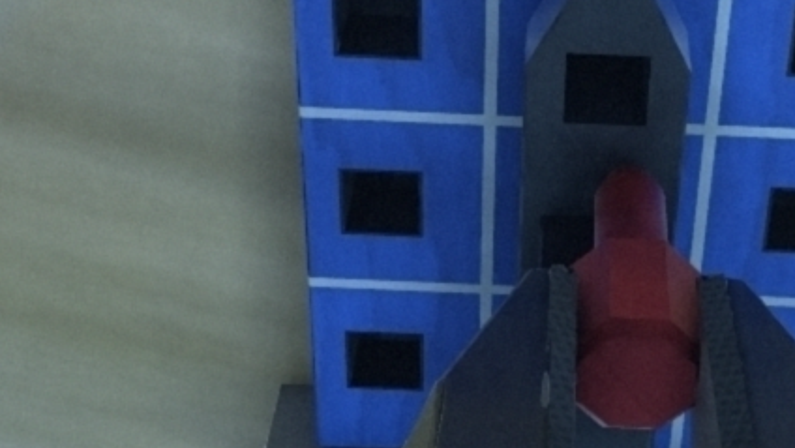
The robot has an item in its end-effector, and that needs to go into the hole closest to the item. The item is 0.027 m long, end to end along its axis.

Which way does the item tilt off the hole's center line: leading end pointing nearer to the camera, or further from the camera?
further

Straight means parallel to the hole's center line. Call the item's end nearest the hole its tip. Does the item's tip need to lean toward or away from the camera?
It needs to lean toward the camera.

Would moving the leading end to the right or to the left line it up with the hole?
left

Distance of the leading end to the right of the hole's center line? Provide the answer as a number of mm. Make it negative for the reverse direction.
1.8

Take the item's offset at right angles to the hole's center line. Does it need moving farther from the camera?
No.

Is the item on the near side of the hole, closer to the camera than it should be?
No

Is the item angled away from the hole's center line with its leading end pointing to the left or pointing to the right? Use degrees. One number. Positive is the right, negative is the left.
0

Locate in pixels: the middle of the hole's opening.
(606,90)

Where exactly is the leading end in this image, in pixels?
(628,182)

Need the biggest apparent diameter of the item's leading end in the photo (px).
56 px

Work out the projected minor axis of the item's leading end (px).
46 px

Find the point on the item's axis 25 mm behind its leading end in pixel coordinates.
(635,365)

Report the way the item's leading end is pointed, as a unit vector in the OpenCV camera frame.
[0.01, -0.46, 0.89]

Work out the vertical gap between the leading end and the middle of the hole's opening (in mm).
1.5 mm

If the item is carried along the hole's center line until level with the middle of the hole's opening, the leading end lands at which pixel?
(628,172)

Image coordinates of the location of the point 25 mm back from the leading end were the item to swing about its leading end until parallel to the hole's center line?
(635,378)

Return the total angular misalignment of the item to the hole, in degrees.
3°
